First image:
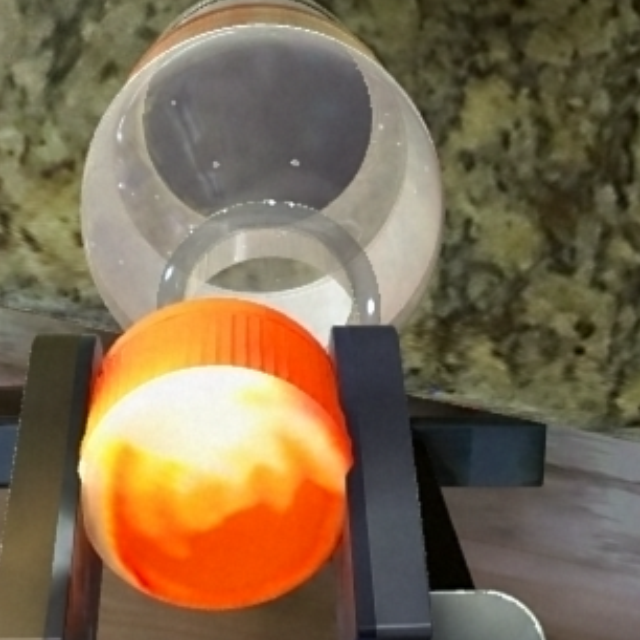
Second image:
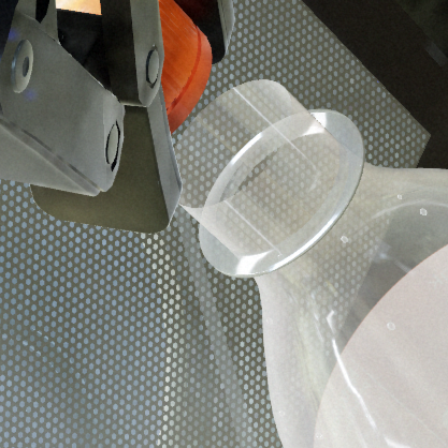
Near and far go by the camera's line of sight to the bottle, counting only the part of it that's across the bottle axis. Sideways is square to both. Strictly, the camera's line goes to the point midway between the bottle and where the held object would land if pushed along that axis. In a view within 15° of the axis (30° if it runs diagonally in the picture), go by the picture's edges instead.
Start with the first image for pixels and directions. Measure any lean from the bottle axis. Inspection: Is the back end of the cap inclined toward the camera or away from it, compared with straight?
The back end is inclined 4° away from the camera.
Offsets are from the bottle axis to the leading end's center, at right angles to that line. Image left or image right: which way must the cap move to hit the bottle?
Image right
